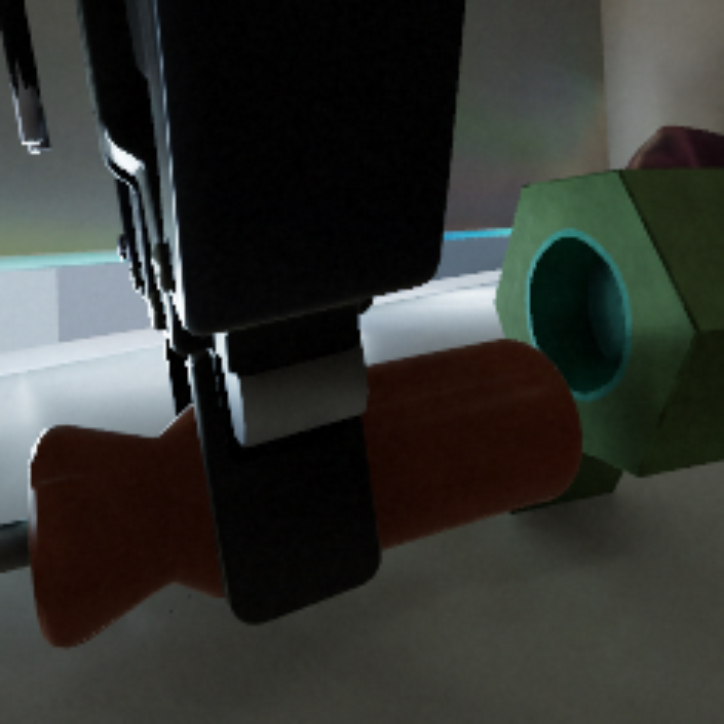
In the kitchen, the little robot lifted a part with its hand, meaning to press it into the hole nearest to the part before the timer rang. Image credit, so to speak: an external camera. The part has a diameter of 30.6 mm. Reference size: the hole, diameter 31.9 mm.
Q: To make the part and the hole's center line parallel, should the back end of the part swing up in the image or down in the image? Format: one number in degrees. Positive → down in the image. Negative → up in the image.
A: -4
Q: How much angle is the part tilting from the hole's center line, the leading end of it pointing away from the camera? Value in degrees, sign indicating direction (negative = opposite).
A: 1
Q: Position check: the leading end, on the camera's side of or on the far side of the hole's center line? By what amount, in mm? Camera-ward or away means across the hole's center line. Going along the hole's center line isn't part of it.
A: 0.4 mm to the camera's side
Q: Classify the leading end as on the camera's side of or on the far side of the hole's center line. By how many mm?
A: 0.4 mm to the camera's side
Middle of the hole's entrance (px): (572,314)
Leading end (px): (541,412)
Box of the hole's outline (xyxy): [529, 237, 625, 393]
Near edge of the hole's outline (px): (623,302)
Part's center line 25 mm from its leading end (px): (426,441)
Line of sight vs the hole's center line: 54 degrees
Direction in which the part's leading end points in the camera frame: [0.92, -0.09, 0.38]
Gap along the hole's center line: 11.6 mm
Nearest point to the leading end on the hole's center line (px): (524,318)
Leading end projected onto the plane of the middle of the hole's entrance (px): (590,405)
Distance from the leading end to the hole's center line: 18.3 mm
